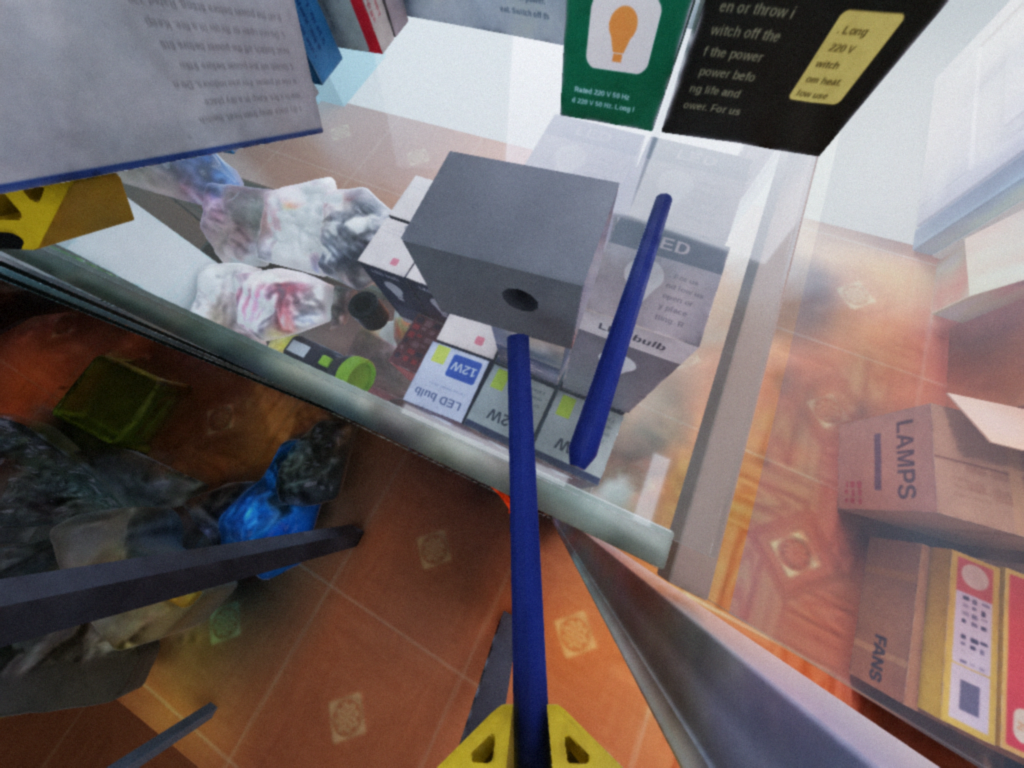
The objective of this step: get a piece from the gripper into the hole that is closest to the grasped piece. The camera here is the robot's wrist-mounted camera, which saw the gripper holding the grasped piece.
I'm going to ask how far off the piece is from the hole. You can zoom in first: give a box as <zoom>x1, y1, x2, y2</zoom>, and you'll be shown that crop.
<zoom>410, 250, 610, 450</zoom>
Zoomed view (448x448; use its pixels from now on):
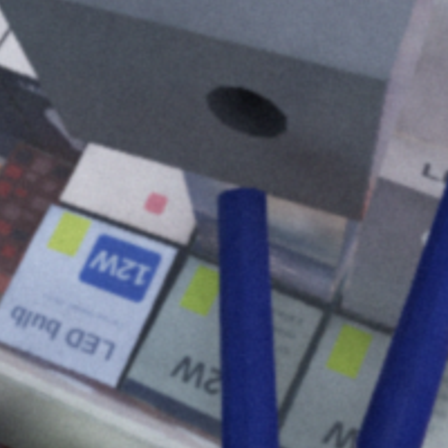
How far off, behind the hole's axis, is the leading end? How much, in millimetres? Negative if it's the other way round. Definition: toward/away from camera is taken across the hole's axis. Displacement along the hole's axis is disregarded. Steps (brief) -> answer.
Leading end at [242, 196], hole at [246, 113]
Gap along the axis ≈ 13.3 mm
Pushed straight in, it lands at [270, 126]
Its miss has a component of 3.1 px away from the viewer
Scale that way ≈ 3.09 px/mm
Offset = 3.1 / 3.09 = 1.0 mm
Final answer: 1.0
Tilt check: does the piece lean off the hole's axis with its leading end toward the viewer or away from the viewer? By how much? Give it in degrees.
Toward, 1°
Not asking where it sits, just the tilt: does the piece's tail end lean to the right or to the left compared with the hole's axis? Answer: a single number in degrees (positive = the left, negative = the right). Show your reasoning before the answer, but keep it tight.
Leading end at [242, 196]
30 mm back along its center line: [248, 385]
If it were straight, that would be at [172, 370]
The difference has a component of 76.8 px to the right
At about 6.7 px/mm, that's 76.8 / 6.7 = 11.5 mm
Its tail end leans asin(11.5 / 30) = 23° that way, so its leading end points to the left
Final answer: -23
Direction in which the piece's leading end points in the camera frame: [-0.03, -0.98, 0.21]
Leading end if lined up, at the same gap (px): [217, 183]
